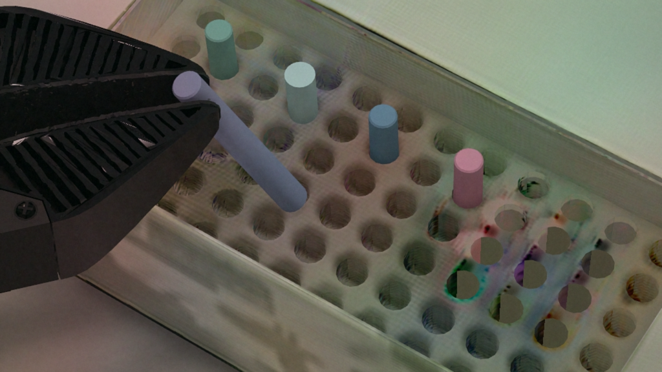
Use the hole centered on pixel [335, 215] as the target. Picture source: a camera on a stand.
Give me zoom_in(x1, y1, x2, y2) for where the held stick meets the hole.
zoom_in(170, 80, 380, 290)
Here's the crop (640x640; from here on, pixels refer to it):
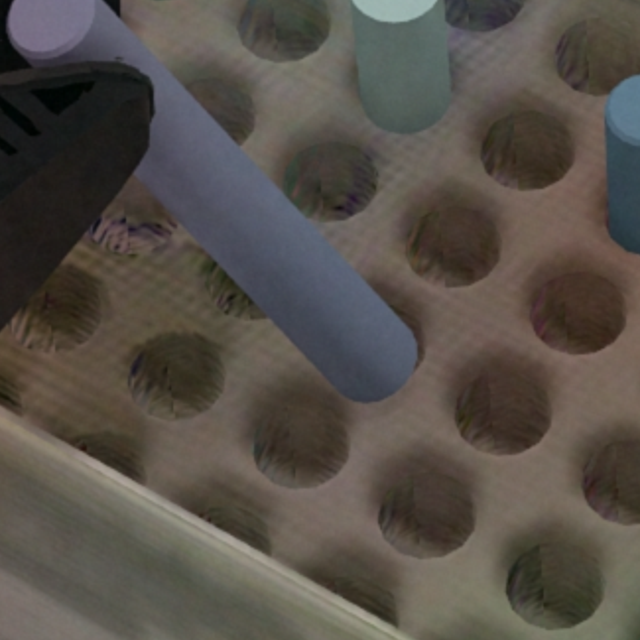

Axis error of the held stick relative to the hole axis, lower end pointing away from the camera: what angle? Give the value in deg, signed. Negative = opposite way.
+5

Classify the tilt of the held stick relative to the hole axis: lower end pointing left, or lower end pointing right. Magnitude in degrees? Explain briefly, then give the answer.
Lower end at [373, 359]
50 mm back along its center line: [150, 121]
If it were straight, that would be at [339, 47]
The difference has a component of 195.7 px left
At about 11.97 px/mm, that's 195.7 / 11.97 = 16.3 mm
Its rear end leans asin(16.3 / 50) = 19° that way, so its lower end points right
Final answer: Right, 19°

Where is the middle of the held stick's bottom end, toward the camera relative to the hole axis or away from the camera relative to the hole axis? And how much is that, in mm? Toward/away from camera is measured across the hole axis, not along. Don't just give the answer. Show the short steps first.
Lower end at [373, 359], hole at [503, 413]
Gap along the axis ≈ 2.6 mm
Pushed straight in, it lands at [374, 374]
Its miss has a component of 50.5 px away from the camera
Scale that way ≈ 9.49 px/mm
Offset = 50.5 / 9.49 = 5.3 mm
Final answer: Away, 5.3 mm

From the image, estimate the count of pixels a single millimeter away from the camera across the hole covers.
9.5

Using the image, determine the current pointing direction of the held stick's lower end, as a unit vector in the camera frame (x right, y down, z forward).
[0.36, 0.40, 0.84]

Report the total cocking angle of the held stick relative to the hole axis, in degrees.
20°
